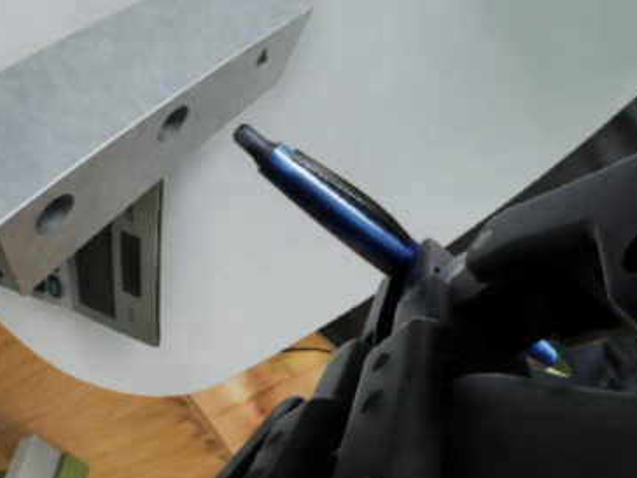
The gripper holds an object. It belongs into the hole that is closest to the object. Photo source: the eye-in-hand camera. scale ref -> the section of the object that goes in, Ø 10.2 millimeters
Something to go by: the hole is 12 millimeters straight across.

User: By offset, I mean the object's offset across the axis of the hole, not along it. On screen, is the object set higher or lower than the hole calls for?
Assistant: higher
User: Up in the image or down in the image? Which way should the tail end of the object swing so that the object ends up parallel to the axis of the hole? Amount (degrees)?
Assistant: Up, 1 deg
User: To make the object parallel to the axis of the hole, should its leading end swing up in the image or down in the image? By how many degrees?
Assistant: Down, 1 deg
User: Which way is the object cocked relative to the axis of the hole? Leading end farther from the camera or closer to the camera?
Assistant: Closer
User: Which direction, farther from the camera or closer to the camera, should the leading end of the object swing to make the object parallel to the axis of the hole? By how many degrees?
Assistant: Farther, 13 deg
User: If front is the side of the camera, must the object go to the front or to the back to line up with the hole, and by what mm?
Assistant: To the front, 3.4 mm.
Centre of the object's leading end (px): (236, 128)
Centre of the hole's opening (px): (173, 123)
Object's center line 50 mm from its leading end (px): (380, 242)
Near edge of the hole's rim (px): (166, 119)
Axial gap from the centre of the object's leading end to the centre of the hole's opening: 13.2 mm
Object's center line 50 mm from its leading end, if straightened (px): (391, 246)
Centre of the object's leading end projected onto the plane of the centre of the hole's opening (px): (199, 98)
